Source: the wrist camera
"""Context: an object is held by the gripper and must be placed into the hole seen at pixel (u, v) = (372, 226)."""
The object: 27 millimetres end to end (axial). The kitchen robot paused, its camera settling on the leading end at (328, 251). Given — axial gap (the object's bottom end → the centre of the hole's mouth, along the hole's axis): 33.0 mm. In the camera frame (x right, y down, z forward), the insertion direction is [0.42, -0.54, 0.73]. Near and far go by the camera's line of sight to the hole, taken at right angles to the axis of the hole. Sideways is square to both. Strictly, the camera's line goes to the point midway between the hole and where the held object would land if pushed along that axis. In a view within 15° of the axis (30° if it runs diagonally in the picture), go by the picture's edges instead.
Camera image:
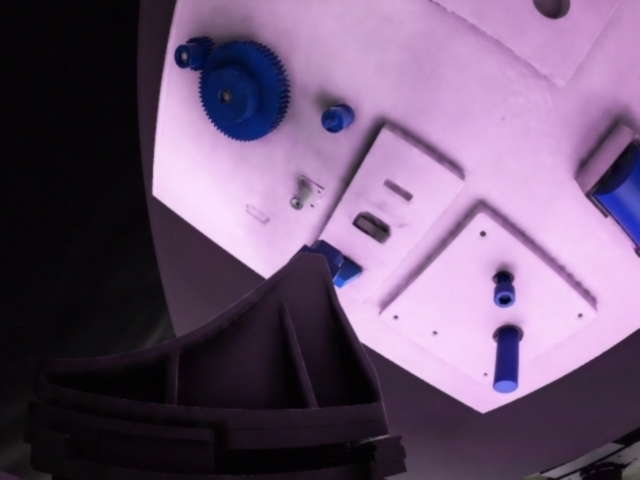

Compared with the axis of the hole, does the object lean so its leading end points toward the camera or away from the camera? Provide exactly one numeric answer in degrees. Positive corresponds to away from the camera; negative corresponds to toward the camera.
0

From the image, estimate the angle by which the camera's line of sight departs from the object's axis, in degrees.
44 deg

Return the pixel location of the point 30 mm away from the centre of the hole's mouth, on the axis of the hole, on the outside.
(355, 256)

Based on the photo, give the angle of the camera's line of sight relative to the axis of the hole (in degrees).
36 deg

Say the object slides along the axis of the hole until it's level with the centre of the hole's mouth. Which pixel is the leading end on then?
(351, 219)
